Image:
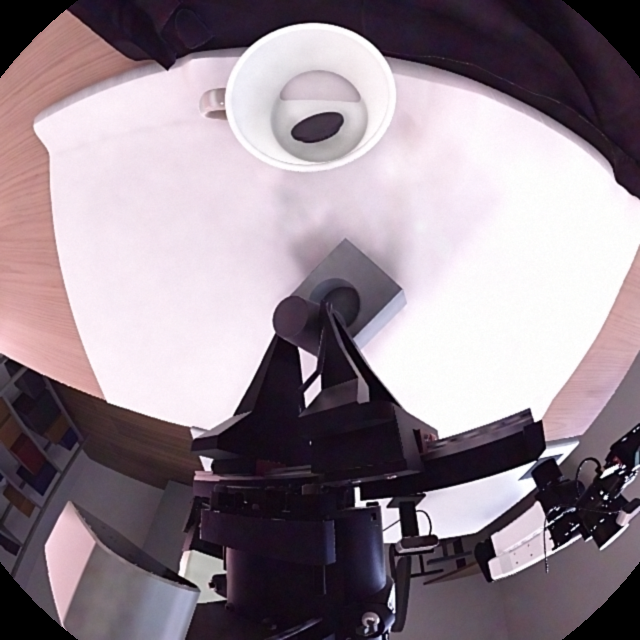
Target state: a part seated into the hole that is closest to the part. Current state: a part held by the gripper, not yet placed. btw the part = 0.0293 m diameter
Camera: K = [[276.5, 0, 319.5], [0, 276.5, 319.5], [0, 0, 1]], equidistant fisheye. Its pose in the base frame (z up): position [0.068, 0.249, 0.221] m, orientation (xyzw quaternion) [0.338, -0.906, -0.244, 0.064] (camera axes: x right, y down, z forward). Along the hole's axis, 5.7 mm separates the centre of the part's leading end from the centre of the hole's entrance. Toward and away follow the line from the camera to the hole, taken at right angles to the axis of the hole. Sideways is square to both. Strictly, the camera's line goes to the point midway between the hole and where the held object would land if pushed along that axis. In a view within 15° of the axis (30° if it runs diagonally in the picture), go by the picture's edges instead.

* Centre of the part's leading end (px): [323, 332]
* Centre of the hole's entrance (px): [333, 304]
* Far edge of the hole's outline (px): [310, 295]
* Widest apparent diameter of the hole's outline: 55 px
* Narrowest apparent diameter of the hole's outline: 51 px
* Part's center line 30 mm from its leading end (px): [294, 318]
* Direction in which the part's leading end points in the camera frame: [0.49, 0.26, 0.83]
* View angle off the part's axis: 32°
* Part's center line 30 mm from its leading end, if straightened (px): [302, 326]
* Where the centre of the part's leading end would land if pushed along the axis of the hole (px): [327, 333]
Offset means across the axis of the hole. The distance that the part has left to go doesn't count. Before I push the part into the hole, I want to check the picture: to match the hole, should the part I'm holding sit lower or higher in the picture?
higher
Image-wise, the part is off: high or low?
Low
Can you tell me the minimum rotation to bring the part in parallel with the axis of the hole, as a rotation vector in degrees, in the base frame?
[0, -11, -3]
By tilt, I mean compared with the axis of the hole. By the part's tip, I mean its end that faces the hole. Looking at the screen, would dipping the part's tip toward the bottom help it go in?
No
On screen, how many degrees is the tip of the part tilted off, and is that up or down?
3°, down
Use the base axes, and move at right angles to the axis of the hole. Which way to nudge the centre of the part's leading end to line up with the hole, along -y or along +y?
-y
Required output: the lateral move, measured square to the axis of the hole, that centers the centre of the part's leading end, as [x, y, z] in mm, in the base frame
[7.0, -13.3, -9.7]
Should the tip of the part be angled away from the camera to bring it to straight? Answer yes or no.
yes
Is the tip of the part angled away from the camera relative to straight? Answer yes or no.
no
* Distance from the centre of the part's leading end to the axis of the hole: 17.8 mm
